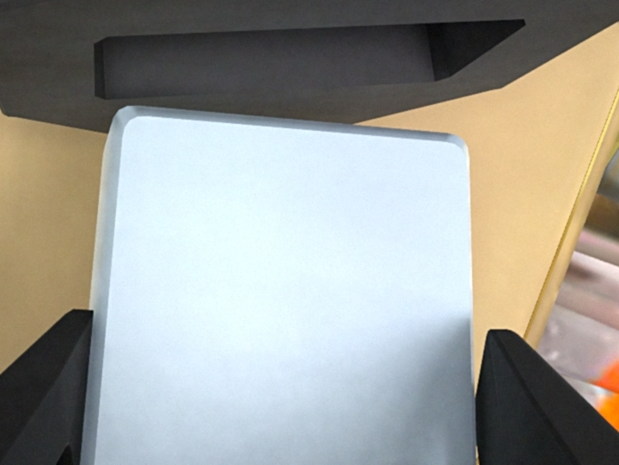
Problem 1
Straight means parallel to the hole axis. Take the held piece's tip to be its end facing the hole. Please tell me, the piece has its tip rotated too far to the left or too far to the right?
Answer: Too far to the right.
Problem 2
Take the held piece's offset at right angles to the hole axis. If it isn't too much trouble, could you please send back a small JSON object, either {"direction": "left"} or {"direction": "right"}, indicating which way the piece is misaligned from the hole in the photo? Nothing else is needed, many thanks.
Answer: {"direction": "left"}
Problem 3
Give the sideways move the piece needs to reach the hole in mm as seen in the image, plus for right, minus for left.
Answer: +3 mm
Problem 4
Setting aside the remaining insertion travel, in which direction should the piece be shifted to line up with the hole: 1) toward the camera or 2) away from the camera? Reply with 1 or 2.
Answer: 1
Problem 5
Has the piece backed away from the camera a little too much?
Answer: Yes
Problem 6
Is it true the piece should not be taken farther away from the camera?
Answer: Yes
